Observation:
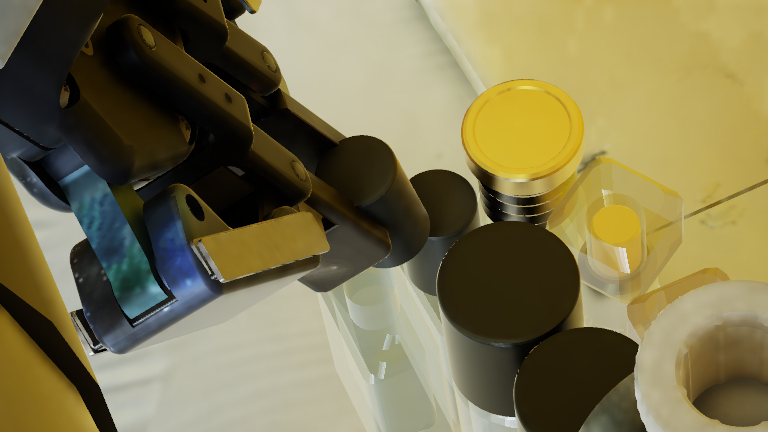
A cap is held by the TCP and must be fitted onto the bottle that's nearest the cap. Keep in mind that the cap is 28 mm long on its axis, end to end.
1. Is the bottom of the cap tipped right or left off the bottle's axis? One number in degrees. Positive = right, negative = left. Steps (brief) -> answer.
Bottom at (389, 231)
20 mm back along its center line: (364, 187)
If it were straight, that would be at (380, 185)
The difference has a component of 16.7 px left
At about 4.47 px/mm, that's 16.7 / 4.47 = 3.7 mm
Its rear end leans asin(3.7 / 20) = 11° that way, so its bottom points right
Final answer: +11

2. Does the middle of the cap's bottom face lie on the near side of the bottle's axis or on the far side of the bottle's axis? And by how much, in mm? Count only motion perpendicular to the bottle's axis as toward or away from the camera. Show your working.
Bottom at (389, 231), bottle at (369, 283)
Gap along the axis ≈ 20.1 mm
Pushed straight on, it lands at (398, 276)
Its miss has a component of 1.4 px to the far side
Scale that way ≈ 3.64 px/mm
Offset = 1.4 / 3.64 = 0.4 mm
Final answer: far side, 0.4 mm
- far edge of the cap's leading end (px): (383, 198)
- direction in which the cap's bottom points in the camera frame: [0.29, 0.50, 0.82]
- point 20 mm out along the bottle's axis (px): (359, 239)
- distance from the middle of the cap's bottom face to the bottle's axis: 7.1 mm
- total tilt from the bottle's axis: 11°
